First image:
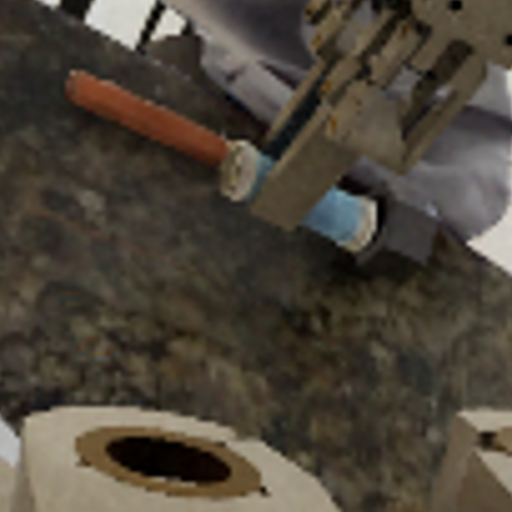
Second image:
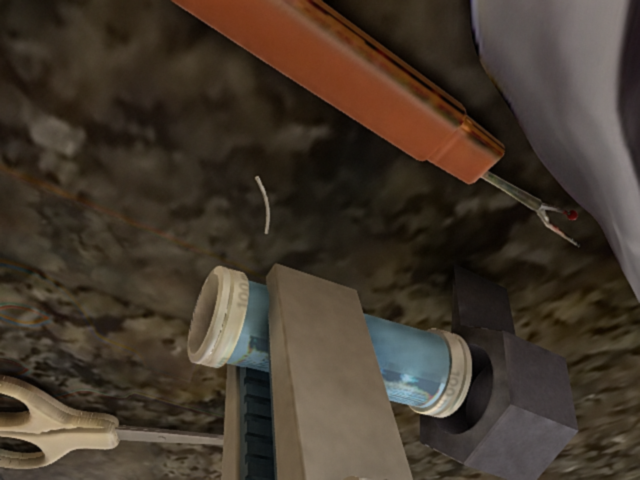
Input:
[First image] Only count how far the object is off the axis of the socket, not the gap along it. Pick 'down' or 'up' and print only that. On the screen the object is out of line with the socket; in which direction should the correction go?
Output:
up
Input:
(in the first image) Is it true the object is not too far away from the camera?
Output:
No
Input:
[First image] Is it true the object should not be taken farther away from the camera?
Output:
Yes
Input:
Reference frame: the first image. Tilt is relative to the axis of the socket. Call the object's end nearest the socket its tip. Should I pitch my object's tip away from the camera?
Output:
No.
